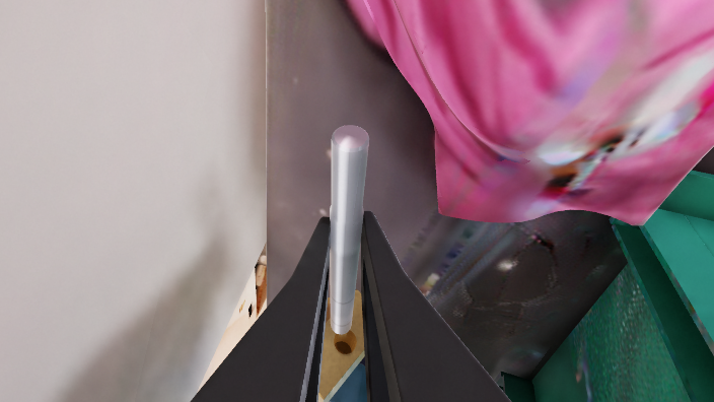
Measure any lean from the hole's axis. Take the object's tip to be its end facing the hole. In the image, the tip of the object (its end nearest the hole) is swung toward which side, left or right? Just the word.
right

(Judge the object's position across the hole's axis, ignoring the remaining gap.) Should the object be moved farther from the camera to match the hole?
No

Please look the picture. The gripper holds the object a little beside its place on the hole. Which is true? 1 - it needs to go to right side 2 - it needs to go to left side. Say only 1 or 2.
1

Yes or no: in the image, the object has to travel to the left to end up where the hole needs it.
No

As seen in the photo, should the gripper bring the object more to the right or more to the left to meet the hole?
It should bring it more to the right.
